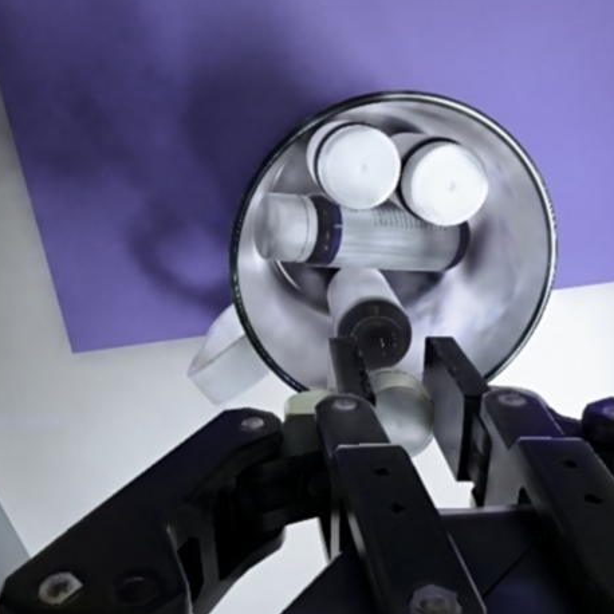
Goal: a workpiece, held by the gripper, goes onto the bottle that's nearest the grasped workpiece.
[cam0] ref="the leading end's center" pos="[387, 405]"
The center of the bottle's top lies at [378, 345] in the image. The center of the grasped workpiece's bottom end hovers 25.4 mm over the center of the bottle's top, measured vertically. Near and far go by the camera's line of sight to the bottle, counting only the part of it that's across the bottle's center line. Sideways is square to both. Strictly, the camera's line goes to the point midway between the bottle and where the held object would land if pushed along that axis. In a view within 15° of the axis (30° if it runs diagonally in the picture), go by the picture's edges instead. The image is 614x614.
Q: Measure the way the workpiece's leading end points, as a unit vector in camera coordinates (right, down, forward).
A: [-0.06, -0.32, 0.95]
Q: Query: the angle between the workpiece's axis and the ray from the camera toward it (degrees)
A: 24°
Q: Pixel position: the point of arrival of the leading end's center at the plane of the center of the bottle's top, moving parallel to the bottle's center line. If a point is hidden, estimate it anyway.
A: [376, 372]
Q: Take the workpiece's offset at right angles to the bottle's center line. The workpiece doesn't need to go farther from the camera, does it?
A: No, it doesn't.
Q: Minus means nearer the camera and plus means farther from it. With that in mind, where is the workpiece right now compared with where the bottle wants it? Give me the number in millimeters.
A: +7.8 mm
